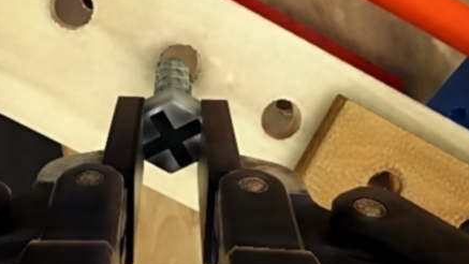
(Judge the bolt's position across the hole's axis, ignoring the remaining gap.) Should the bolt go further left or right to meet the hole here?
right
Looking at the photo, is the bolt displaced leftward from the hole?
Yes
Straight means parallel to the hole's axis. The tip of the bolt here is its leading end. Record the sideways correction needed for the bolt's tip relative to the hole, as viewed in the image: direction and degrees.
Left, 4°
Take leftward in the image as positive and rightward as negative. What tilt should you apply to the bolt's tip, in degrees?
4°
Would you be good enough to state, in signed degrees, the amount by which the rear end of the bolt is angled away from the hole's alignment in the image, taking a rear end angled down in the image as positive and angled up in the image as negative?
+11°
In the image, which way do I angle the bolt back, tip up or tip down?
Tip down
